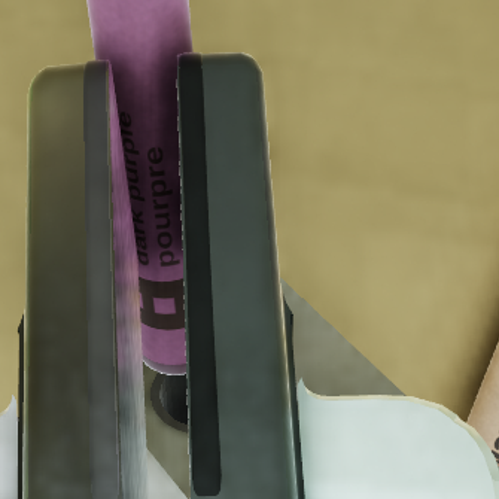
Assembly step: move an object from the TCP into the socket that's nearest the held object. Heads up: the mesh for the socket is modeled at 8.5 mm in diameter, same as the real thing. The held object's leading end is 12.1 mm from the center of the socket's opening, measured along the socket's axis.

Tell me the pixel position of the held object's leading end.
(177, 347)
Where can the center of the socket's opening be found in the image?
(201, 392)
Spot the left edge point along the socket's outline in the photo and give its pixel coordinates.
(159, 395)
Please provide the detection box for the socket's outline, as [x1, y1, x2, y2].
[160, 360, 242, 426]
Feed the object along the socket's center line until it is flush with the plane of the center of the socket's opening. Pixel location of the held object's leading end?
(184, 428)
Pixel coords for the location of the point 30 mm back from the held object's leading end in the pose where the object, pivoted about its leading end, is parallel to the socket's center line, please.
(154, 98)
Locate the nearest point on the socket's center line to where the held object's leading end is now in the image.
(194, 311)
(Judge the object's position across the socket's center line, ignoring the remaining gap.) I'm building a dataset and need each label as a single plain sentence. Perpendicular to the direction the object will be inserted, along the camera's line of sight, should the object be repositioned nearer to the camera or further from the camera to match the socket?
It should be repositioned further from the camera.
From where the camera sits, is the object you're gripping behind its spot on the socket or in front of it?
In front
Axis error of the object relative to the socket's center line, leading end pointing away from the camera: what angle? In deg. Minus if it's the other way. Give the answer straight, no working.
-1
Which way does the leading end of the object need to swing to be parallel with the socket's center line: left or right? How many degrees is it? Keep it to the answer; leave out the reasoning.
Left, 1°
